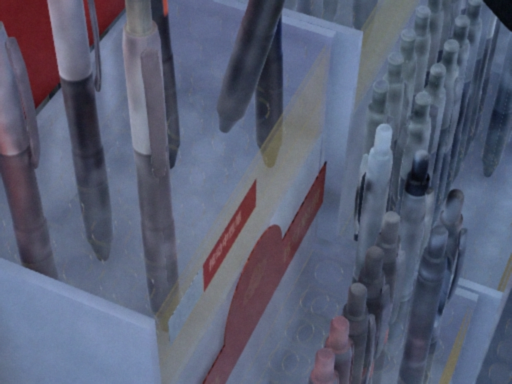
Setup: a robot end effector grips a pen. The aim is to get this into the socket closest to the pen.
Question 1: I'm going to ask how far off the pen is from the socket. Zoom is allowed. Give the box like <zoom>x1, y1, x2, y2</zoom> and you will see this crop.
<zoom>140, 20, 290, 170</zoom>
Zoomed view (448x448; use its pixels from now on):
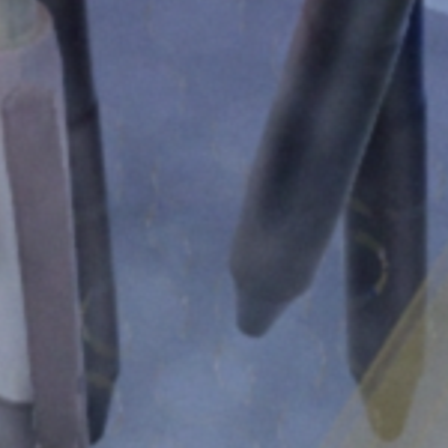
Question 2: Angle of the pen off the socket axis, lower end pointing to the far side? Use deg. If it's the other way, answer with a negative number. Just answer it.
11
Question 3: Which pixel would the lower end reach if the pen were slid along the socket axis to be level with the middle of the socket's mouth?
[250, 352]
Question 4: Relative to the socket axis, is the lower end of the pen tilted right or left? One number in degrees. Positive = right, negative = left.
-10
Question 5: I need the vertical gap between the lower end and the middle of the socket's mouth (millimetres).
4 mm
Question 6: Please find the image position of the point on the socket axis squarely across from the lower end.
[271, 333]
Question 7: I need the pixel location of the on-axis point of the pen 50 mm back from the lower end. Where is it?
[340, 61]
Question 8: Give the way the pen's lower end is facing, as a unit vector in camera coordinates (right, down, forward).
[-0.21, 0.49, 0.85]
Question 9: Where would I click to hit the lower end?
[251, 328]
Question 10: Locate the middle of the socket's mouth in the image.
[271, 357]
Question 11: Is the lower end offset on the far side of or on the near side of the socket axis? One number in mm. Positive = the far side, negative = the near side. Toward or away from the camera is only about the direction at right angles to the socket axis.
1
